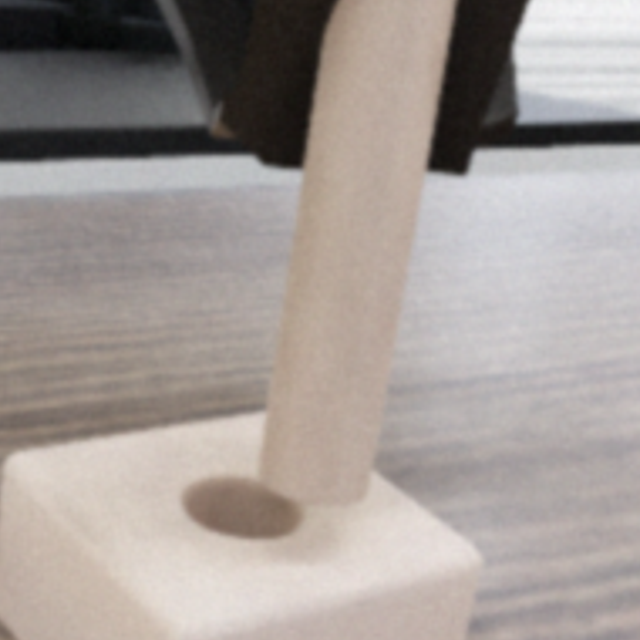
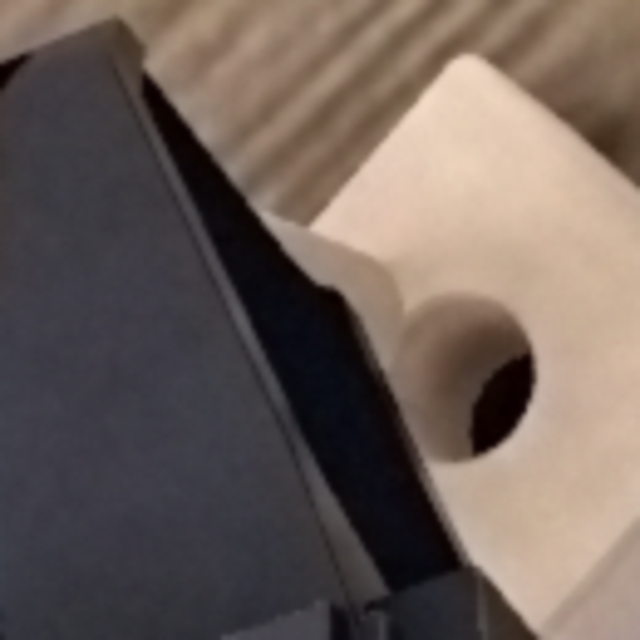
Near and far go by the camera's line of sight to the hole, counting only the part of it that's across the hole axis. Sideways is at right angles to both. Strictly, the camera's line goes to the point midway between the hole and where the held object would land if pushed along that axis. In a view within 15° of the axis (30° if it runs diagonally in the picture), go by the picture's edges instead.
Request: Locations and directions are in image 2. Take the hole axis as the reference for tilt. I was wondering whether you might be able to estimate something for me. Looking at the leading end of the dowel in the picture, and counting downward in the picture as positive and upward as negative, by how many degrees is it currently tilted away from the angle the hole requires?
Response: -4°

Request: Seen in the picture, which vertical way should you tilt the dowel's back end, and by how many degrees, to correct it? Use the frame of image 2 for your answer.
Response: Up, 4°

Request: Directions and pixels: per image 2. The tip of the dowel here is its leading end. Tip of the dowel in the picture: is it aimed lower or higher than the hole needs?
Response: higher

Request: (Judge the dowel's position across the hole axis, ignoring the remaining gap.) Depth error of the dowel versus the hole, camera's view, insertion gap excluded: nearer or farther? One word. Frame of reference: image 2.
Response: farther

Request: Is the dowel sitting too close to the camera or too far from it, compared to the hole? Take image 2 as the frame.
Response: Too far
